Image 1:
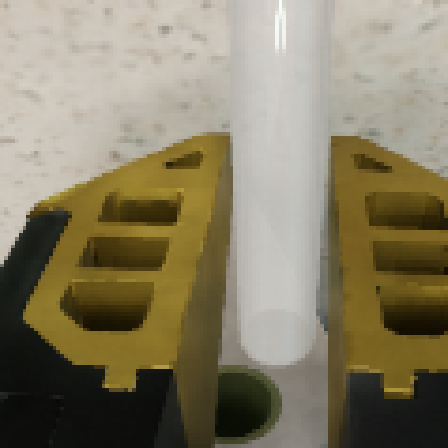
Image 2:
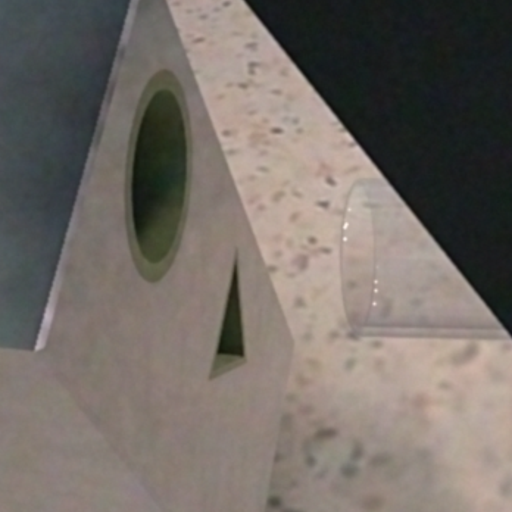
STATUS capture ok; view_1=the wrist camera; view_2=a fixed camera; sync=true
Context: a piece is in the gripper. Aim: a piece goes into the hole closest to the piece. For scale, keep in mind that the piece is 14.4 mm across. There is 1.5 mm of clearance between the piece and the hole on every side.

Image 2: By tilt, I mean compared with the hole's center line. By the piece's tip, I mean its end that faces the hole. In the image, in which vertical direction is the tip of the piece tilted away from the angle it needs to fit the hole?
Down

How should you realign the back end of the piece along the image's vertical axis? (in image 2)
Tilt it down

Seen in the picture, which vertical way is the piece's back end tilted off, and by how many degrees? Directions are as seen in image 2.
Up, 4°

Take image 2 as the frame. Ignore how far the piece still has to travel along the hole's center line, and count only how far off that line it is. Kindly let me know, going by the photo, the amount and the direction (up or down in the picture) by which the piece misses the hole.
Down, 6.3 mm

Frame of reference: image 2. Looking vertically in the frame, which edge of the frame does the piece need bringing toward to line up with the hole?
The top edge

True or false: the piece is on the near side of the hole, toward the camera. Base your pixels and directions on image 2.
True

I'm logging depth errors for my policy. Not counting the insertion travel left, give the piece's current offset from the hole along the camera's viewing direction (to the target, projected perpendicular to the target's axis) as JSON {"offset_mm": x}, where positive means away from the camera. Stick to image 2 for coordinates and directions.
{"offset_mm": -7.0}

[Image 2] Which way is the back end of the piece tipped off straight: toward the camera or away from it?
The back end is tipped toward the camera.
